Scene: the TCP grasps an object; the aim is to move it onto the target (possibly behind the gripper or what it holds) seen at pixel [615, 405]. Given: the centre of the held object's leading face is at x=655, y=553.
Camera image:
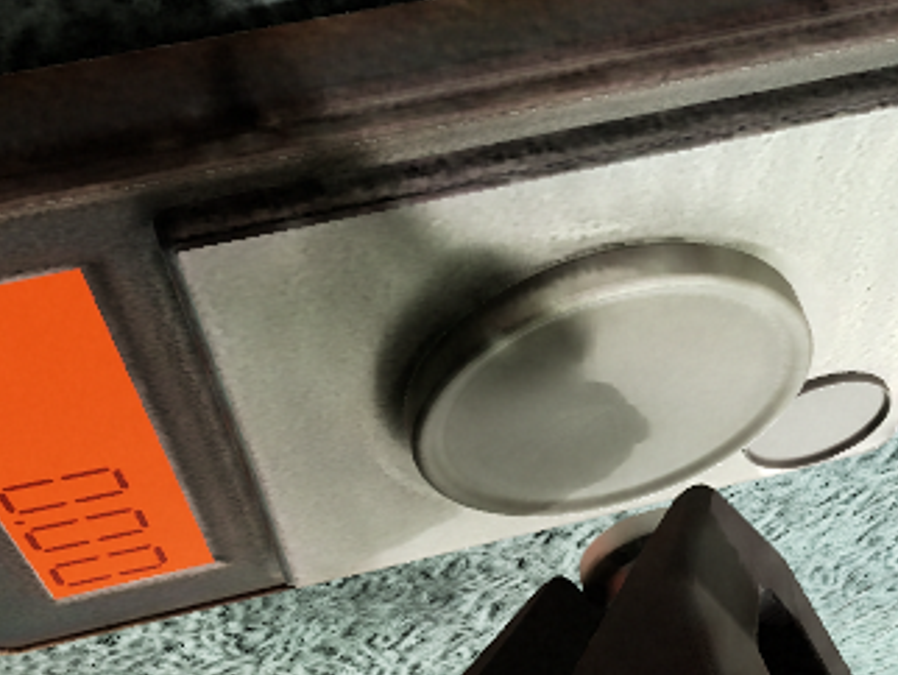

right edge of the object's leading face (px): x=731, y=528
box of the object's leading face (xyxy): [577, 503, 731, 598]
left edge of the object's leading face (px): x=579, y=577
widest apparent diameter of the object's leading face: 159 px
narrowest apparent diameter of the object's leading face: 86 px
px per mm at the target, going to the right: 9.1
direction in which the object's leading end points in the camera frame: [-0.24, -0.78, 0.58]
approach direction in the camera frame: [-0.27, -0.85, 0.45]
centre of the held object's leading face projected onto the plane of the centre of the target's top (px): x=611, y=420
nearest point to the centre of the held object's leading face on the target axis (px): x=660, y=540
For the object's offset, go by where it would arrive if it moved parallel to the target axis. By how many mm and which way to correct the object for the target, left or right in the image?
1.0 mm right
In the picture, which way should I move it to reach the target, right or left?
right
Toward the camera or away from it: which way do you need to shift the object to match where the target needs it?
Toward
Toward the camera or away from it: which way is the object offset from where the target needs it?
Away
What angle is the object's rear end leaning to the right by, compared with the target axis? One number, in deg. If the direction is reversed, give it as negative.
-0.8
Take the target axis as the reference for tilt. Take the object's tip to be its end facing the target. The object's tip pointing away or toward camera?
away
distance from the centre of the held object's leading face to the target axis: 0.0028 m
